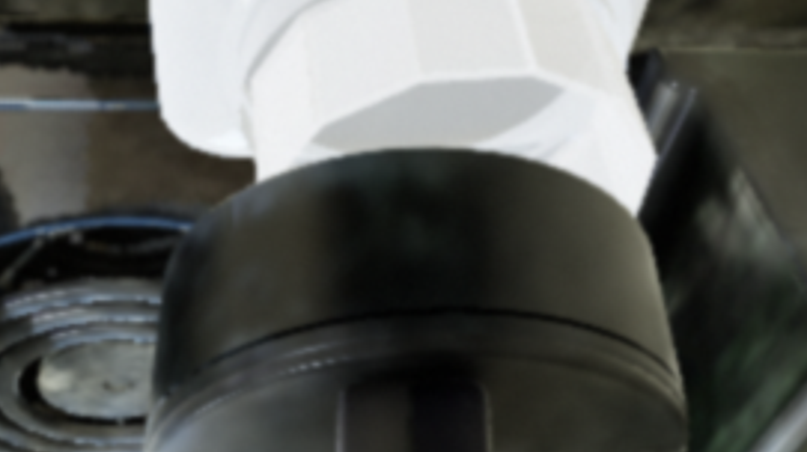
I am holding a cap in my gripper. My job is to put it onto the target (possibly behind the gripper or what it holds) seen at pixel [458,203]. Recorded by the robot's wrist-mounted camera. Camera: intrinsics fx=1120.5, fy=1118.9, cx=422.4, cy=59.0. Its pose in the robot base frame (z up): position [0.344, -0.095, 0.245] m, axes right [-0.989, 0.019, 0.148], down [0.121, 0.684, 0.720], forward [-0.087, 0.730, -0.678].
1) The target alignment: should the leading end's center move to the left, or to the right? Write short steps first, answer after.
Leading end at (409, 290), target at (458, 203)
Gap along the axis ≈ 11.0 mm
Pushed straight on, it lands at (396, 211)
Its miss has a component of 62.1 px to the left
Scale that way ≈ 8.26 px/mm
Offset = 62.1 / 8.26 = 7.5 mm
Answer: right
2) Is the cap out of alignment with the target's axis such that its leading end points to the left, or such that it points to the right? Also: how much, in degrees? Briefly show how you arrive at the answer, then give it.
Leading end at (409, 290)
10 mm back along its center line: (414, 371)
If it were straight, that would be at (422, 369)
The difference has a component of 8.2 px to the left
At about 9.26 px/mm, that's 8.2 / 9.26 = 0.9 mm
Its tail end leans asin(0.9 / 10) = 5° that way, so its leading end points to the right
Answer: right, 5°
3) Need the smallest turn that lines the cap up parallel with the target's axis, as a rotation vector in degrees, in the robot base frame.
[2, -5, 0]
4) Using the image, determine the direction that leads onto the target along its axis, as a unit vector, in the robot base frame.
[0.00, 0.00, -1.00]
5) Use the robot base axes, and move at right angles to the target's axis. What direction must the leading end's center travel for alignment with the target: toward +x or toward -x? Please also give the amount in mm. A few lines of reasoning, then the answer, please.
Move to the right ≈ 7.5 mm, along [-1.00, -0.09, 0.00]
Move further from the camera ≈ 0.8 mm, along [-0.09, 1.00, 0.00]
x: 7.5 × -1.0 + 0.8 × -0.09 = -7.6 mm
Answer: -x, 7.6 mm
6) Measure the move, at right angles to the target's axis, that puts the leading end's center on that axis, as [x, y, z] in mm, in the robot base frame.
[-7.6, 0.1, 0.0]
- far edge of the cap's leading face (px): (434, 394)
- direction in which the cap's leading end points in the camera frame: [-0.06, -0.75, 0.66]
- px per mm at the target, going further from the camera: 4.8
